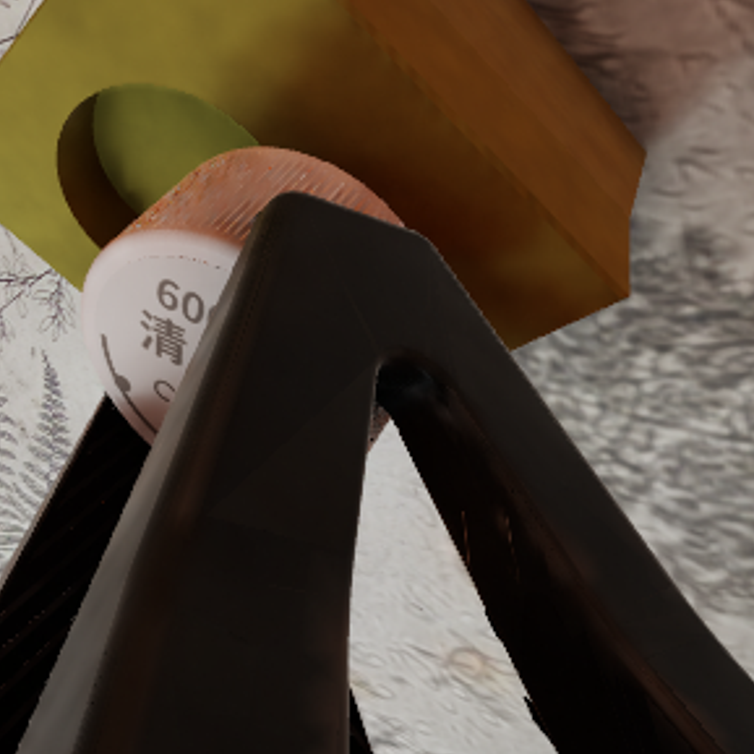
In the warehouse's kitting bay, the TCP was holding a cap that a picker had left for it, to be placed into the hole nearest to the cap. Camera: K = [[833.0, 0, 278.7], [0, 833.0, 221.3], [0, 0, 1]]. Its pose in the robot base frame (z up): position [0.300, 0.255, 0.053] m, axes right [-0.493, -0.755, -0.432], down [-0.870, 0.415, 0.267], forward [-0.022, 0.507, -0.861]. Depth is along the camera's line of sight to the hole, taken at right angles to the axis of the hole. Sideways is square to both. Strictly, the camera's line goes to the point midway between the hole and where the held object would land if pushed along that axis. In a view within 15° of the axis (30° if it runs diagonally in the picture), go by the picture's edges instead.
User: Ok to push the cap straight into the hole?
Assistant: No. Swing the cap's back end 10.8 degrees to the right, pivoting on its leading end. Shift the cap 16 mm to the left and 12 mm further from the camera. Then guide it straight in.
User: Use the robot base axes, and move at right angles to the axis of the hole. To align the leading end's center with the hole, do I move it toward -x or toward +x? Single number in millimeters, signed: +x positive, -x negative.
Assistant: 10
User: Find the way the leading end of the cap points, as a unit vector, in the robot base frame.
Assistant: [0.16, -0.16, -0.97]
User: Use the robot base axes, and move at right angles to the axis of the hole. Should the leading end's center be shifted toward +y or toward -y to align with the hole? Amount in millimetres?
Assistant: +y, 17 mm
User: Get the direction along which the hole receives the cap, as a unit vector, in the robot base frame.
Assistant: [0.33, -0.10, -0.94]
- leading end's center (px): (293, 284)
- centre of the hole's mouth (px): (169, 198)
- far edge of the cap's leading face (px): (234, 362)
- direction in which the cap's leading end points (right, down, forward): [0.47, -0.46, 0.75]
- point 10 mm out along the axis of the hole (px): (132, 249)
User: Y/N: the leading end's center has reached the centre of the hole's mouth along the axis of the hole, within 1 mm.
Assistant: no
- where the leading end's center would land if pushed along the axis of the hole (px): (331, 203)
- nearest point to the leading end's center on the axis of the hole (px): (115, 272)
